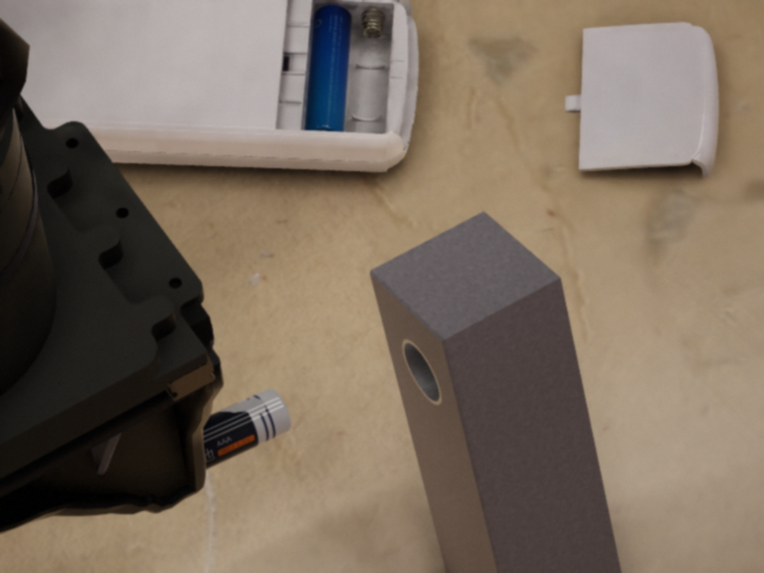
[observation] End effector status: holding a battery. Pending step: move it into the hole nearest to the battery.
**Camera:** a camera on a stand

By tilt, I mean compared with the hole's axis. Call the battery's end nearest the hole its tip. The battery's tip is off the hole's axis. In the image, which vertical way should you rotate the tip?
Up
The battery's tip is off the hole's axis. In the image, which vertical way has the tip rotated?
Down
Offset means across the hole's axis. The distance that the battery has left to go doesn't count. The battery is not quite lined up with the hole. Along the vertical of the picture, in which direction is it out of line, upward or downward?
Upward
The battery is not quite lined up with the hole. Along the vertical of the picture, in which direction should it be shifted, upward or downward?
Downward
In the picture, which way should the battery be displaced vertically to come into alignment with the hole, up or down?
Down
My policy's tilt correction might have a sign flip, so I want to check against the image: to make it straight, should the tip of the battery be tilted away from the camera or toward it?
The tip should be tilted toward the camera.
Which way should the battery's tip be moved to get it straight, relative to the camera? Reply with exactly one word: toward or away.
toward
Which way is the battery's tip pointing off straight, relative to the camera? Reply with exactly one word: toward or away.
away
